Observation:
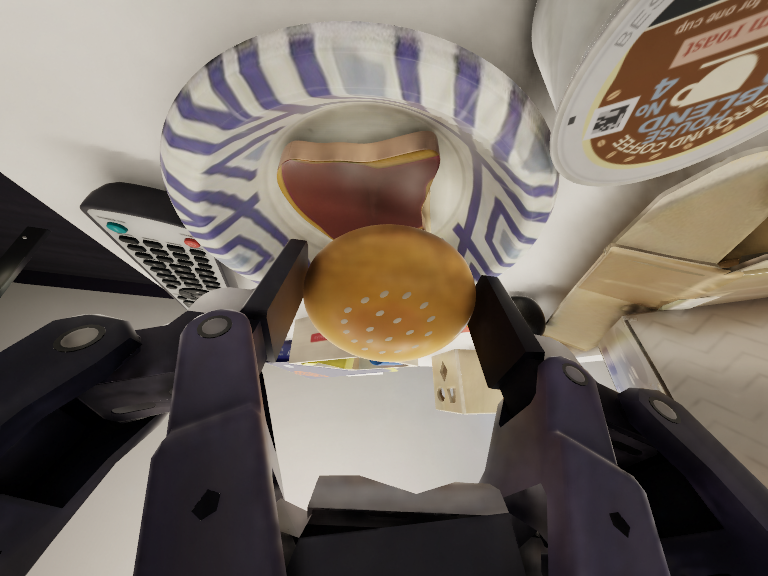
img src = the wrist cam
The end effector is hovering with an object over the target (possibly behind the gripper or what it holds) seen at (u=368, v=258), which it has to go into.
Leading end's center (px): x=388, y=298
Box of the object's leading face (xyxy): [307, 223, 471, 344]
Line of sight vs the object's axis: 44 degrees
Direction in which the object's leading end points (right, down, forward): [0.02, -0.67, 0.75]
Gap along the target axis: 2.00 cm
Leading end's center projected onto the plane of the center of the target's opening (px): x=388, y=259
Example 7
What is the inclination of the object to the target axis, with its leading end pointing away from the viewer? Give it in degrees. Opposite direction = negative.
24
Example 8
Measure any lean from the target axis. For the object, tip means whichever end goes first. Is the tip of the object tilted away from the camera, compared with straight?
Yes
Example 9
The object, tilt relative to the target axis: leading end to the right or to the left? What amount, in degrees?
Right, 2 degrees
